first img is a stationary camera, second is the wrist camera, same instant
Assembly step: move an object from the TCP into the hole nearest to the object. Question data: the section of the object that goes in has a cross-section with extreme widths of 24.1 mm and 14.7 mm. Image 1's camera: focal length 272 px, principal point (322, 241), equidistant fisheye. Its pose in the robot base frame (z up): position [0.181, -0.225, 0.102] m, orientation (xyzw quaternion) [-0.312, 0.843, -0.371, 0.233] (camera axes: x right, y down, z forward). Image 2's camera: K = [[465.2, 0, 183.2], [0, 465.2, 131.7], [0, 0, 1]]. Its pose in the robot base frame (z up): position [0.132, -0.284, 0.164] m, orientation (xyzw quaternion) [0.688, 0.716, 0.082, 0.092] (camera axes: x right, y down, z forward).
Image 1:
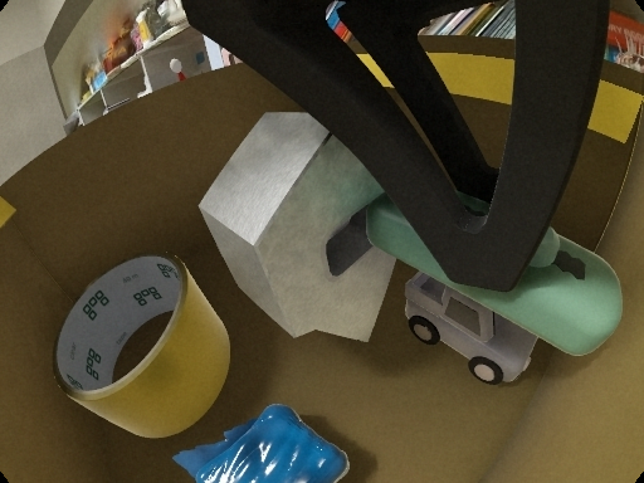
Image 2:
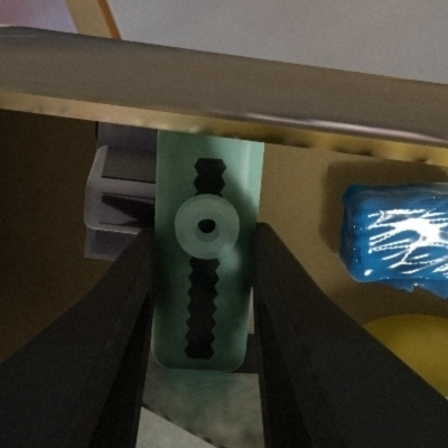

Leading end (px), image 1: (384, 204)
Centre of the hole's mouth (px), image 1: (359, 235)
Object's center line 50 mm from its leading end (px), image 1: (550, 283)
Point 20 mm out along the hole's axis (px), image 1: (423, 264)
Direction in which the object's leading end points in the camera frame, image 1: [-0.70, -0.40, 0.59]
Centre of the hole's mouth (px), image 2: (239, 352)
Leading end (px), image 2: (197, 358)
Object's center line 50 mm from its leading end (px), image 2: (208, 175)
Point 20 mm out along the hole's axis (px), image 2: (244, 286)
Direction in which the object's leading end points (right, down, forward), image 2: [-0.05, 0.98, 0.19]
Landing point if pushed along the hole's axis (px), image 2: (197, 360)
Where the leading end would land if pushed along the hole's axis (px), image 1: (382, 204)
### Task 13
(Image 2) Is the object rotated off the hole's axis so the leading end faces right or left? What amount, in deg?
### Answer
0 degrees
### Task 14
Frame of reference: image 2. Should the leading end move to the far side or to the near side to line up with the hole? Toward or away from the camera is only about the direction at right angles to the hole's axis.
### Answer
Far side
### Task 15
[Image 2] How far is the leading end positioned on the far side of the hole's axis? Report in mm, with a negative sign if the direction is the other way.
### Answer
-5
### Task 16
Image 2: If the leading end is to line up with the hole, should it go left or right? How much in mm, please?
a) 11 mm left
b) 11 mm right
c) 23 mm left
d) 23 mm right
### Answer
b
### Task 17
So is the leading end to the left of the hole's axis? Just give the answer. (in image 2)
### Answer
Yes
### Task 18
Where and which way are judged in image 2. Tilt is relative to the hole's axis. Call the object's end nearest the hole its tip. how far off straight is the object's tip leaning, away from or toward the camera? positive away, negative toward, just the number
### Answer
-4°
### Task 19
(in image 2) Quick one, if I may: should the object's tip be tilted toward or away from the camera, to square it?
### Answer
Away
